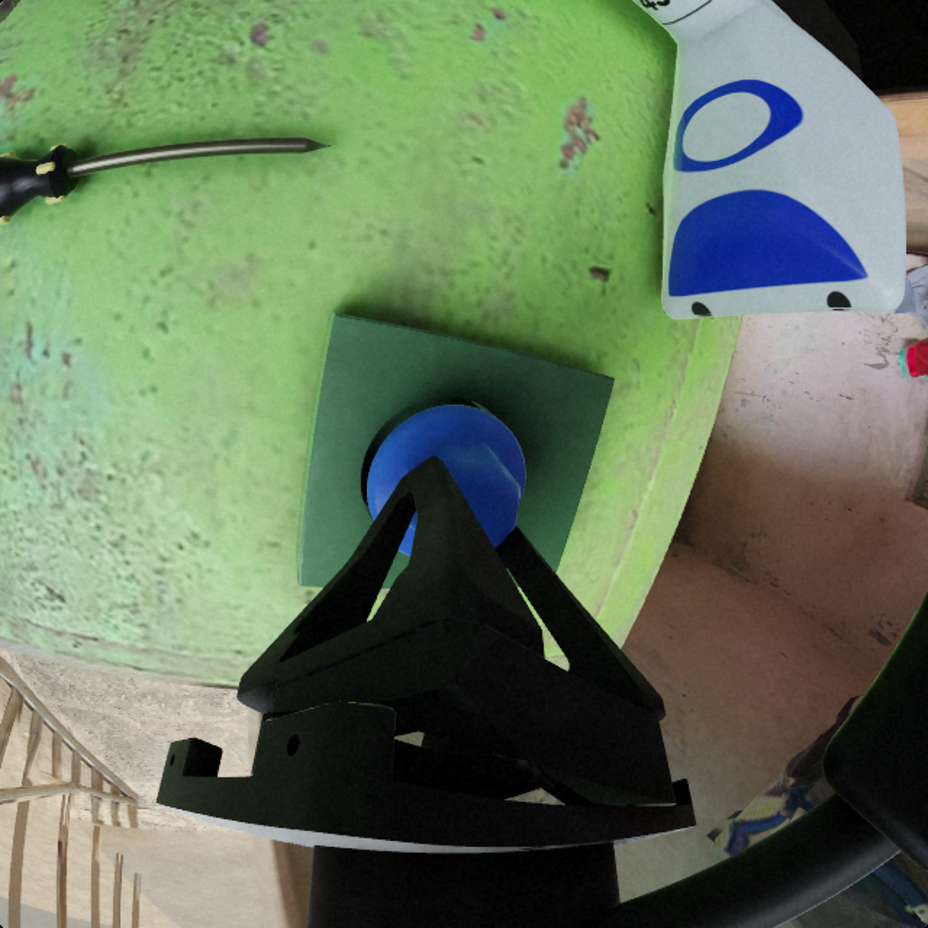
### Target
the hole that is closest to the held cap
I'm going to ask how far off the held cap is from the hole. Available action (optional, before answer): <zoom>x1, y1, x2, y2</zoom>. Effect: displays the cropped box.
<zoom>300, 380, 570, 650</zoom>
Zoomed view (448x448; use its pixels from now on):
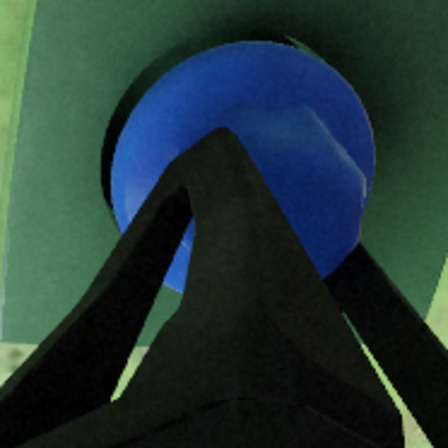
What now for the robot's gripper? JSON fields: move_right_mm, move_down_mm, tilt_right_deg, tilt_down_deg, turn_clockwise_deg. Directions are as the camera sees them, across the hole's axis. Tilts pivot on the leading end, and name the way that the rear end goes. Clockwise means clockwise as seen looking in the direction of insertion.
{"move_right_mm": 1.7, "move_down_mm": 1.9, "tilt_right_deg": 1, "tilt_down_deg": 1, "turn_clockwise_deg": 0}
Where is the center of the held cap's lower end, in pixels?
(246, 175)
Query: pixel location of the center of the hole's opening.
(234, 161)
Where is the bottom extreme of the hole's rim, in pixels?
(237, 278)
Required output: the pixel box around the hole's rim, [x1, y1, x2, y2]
[101, 28, 355, 280]
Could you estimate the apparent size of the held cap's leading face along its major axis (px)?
271 px
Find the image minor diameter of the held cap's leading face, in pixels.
239 px
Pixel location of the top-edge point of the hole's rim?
(232, 28)
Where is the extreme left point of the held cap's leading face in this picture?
(111, 194)
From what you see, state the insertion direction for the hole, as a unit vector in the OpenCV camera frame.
[-0.36, -0.32, 0.87]
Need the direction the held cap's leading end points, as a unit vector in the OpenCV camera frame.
[-0.35, -0.31, 0.88]
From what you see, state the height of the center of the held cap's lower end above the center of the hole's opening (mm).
12.8 mm
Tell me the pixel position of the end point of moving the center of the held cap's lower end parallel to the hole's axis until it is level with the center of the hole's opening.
(227, 154)
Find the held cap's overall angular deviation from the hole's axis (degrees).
1°
